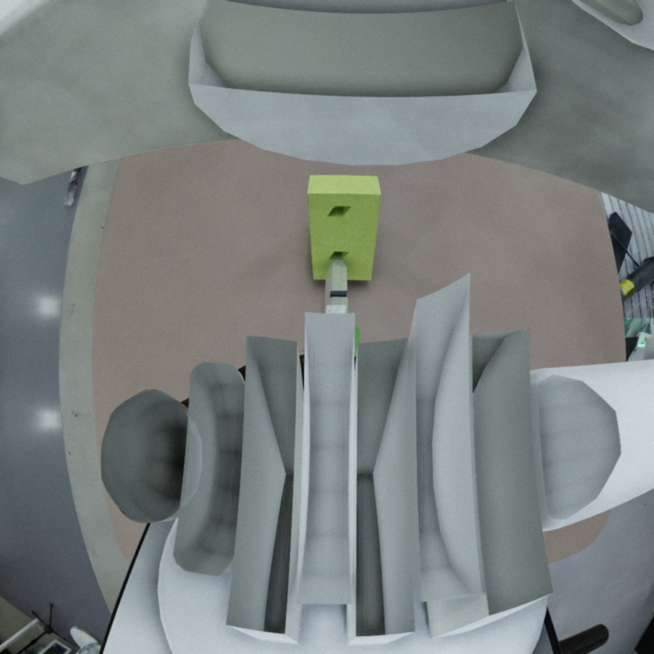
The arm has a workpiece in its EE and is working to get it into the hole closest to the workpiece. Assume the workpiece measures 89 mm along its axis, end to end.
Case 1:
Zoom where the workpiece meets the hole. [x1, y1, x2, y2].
[280, 230, 380, 330]
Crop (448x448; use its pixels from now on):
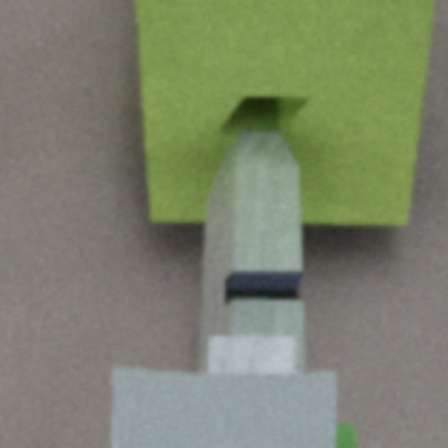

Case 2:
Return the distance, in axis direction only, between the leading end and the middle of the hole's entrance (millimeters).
0.9

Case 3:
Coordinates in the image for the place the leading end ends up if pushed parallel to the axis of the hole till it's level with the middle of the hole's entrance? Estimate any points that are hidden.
(252, 136)

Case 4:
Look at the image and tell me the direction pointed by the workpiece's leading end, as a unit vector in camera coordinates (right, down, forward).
[0.03, -0.75, 0.66]

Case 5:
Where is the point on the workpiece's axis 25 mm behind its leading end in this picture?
(251, 235)

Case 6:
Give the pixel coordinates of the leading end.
(252, 140)

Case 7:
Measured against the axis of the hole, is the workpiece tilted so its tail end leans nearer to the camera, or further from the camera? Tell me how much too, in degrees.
7 deg nearer

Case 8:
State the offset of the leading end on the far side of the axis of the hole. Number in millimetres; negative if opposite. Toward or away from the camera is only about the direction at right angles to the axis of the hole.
4.9

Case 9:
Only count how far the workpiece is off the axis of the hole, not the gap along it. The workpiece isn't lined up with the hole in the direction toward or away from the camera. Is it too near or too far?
Too far

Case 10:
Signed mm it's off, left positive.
1.6 mm

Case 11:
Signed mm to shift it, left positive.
-1.6 mm

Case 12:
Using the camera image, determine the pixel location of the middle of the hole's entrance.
(262, 116)

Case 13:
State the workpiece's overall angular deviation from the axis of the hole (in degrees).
7
